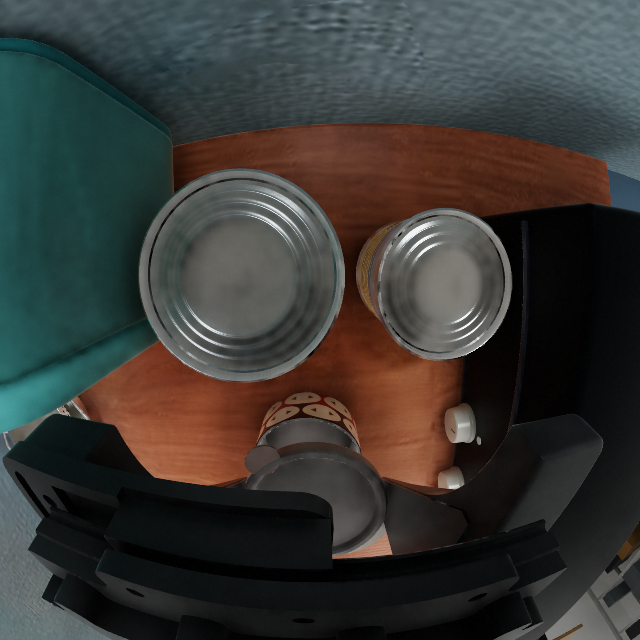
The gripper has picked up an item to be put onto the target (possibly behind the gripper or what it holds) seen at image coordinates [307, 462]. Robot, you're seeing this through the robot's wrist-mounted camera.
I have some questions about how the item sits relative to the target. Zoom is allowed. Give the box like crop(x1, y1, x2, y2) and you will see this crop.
crop(190, 360, 420, 590)
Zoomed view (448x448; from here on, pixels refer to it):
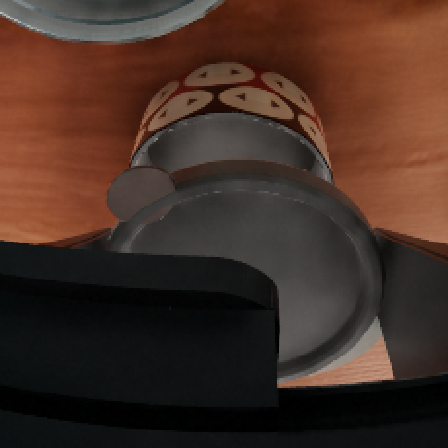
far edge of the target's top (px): [227, 271]
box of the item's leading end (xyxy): [107, 157, 379, 365]
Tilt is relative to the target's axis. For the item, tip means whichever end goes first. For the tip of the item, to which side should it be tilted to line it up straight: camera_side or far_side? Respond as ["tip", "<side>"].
["tip", "camera_side"]
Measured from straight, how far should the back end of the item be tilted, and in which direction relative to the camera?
9°, away from the camera
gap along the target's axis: 37 mm
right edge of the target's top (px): [335, 200]
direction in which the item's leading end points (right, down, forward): [0.00, -0.06, 1.00]
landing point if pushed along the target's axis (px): [243, 187]
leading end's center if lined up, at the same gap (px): [225, 287]
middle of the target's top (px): [229, 199]
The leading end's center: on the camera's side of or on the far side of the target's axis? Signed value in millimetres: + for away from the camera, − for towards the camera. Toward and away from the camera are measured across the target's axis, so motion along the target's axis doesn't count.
-5
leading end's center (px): [242, 274]
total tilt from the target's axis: 9 degrees
